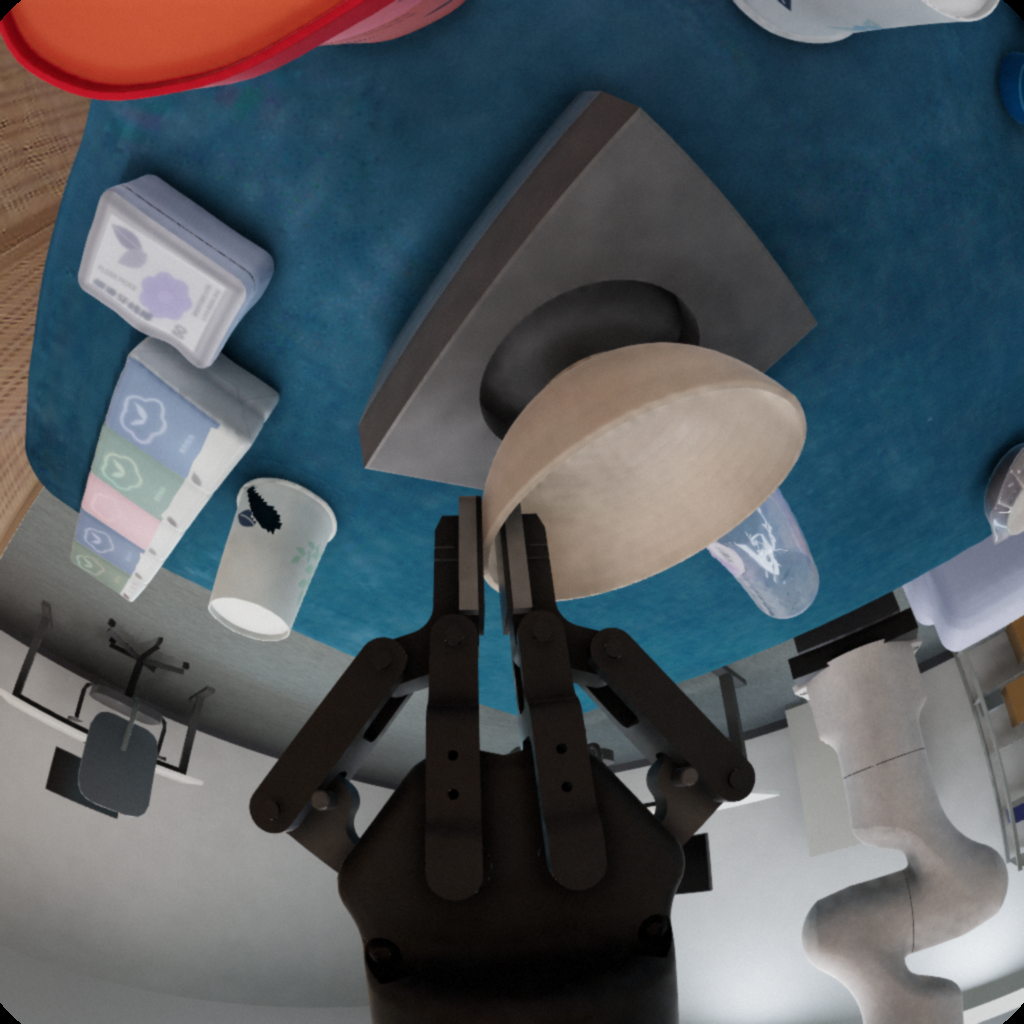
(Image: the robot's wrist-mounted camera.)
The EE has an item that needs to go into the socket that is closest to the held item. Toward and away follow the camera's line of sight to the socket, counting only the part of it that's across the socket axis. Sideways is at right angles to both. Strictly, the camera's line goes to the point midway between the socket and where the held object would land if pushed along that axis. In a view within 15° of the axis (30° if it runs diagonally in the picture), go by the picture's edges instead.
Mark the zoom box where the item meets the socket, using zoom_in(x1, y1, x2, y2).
zoom_in(360, 170, 780, 590)
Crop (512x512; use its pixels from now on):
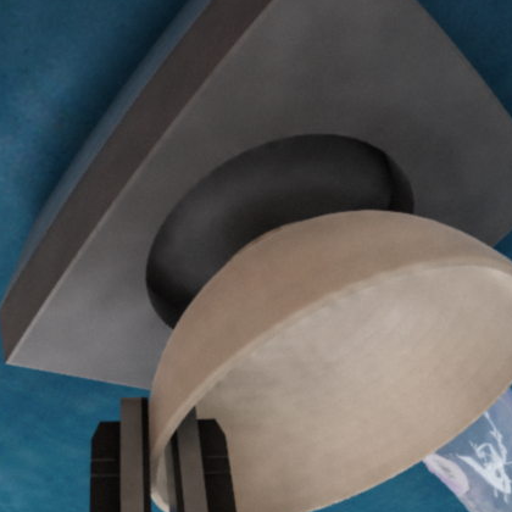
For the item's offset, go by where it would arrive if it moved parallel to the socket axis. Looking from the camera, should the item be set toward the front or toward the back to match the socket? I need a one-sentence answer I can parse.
It should be set toward the front.
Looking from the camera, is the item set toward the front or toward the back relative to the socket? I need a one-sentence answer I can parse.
It is set toward the back.
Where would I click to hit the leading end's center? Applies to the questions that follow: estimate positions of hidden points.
(291, 285)
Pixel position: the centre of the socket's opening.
(288, 252)
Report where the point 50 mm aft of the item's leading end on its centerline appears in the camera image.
(362, 413)
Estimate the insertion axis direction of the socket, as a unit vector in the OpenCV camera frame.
[-0.29, -0.82, 0.50]
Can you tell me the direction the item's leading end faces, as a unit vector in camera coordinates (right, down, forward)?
[-0.30, -0.81, 0.50]
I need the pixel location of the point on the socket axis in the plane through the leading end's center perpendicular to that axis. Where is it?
(289, 255)
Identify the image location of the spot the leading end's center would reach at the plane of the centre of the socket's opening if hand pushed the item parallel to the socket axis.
(289, 283)
